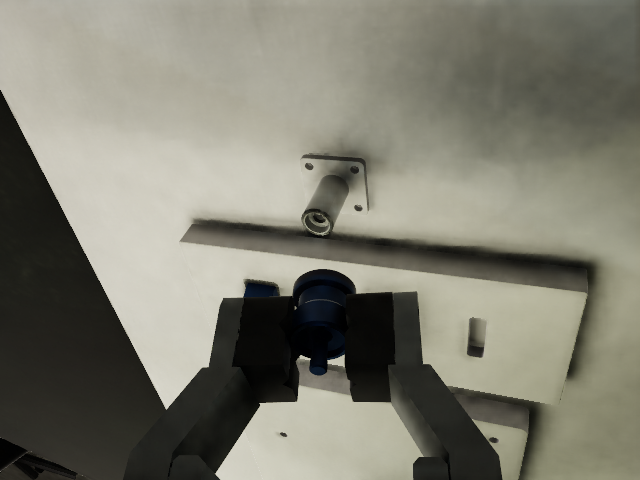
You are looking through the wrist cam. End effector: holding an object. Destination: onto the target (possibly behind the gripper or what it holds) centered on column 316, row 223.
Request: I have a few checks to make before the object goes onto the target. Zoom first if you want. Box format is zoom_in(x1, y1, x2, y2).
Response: zoom_in(200, 120, 470, 390)
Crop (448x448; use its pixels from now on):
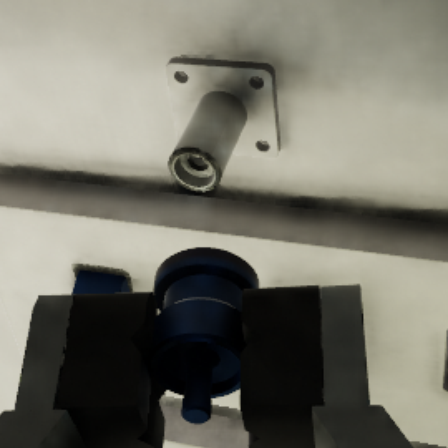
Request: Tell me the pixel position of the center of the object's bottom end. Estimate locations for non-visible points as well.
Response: [207, 281]
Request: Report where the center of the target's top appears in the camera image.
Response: [193, 171]
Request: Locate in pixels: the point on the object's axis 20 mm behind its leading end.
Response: [197, 404]
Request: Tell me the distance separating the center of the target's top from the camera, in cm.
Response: 14.3 cm
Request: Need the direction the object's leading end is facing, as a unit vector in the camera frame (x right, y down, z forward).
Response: [0.07, -0.67, 0.74]
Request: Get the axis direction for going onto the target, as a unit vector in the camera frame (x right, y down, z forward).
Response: [0.30, -0.65, 0.70]
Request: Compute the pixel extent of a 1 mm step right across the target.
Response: 6.7
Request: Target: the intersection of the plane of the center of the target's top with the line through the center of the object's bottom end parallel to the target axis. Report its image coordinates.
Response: [243, 194]
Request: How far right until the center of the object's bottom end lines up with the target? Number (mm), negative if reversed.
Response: -8.2
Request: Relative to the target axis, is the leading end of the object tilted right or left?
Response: left
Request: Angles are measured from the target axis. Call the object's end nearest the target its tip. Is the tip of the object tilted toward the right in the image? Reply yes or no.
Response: no
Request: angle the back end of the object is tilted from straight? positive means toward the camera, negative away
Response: +4°
